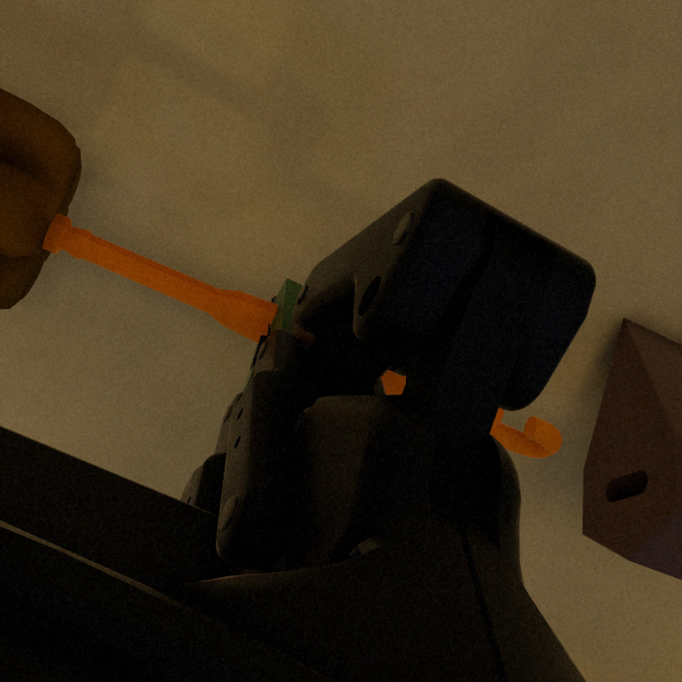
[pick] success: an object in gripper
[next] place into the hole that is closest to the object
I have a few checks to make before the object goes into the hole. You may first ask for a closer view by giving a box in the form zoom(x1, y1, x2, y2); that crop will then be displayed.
zoom(412, 310, 682, 580)
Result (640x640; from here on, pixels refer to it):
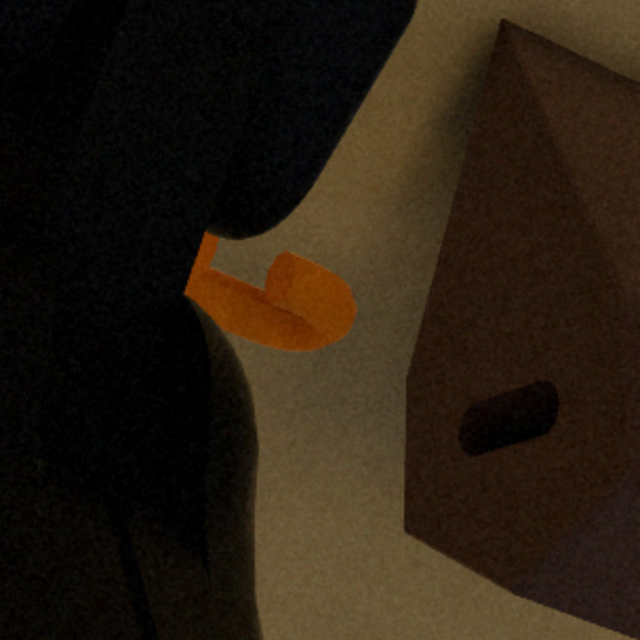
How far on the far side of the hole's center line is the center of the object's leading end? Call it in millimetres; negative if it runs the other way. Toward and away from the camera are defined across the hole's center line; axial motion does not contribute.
+2
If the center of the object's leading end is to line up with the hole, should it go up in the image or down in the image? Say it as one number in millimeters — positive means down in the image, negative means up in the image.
+3
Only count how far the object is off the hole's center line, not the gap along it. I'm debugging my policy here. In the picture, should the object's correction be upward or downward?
Downward
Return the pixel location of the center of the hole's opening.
[507, 418]
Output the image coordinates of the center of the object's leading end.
[339, 328]
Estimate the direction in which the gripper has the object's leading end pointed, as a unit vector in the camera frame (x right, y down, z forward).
[0.88, 0.39, 0.27]
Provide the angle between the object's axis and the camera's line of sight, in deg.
55
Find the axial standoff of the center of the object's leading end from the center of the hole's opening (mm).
27
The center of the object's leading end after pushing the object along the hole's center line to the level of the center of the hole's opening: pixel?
[507, 396]
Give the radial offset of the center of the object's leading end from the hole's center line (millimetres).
3
